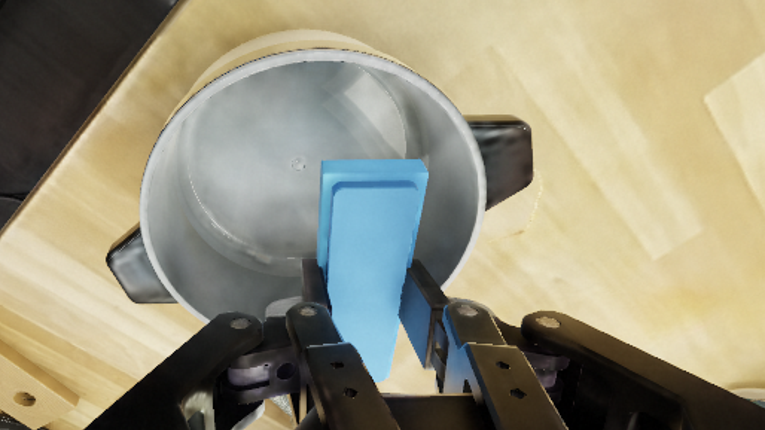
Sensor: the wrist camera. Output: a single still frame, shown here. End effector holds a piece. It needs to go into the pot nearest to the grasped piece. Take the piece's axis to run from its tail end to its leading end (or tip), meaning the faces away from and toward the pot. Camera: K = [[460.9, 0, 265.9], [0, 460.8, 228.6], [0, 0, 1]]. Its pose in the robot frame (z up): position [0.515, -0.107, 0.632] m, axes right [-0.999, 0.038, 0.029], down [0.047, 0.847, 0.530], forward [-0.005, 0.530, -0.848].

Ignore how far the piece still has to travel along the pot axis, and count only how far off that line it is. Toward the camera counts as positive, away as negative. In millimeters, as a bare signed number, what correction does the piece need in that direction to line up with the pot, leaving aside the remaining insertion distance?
21.5
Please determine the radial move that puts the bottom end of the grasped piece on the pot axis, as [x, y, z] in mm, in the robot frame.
[16.6, -17.8, 0.0]
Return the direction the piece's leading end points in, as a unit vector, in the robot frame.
[-0.05, -0.04, -1.00]
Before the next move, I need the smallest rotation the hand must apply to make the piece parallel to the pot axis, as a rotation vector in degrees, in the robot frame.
[2, -3, 0]
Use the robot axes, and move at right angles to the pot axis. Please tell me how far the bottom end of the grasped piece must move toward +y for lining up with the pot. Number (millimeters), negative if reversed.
-17.8
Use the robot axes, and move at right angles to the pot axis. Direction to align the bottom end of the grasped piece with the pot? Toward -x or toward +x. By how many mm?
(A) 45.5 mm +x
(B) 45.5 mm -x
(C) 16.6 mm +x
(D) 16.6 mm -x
C
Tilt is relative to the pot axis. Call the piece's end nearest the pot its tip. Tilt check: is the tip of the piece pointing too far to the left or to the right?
right
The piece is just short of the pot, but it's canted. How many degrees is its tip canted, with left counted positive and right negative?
-4°
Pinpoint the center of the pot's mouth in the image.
(312, 230)
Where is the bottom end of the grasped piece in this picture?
(357, 275)
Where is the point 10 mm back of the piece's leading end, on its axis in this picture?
(361, 293)
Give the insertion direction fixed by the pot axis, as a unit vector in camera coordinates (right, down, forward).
[-0.03, -0.53, 0.85]
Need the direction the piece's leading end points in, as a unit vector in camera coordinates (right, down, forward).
[0.02, -0.56, 0.83]
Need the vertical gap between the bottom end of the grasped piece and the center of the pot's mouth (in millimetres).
4.9 mm
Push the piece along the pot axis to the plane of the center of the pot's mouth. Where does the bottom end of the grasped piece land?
(355, 267)
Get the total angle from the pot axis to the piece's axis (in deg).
4°
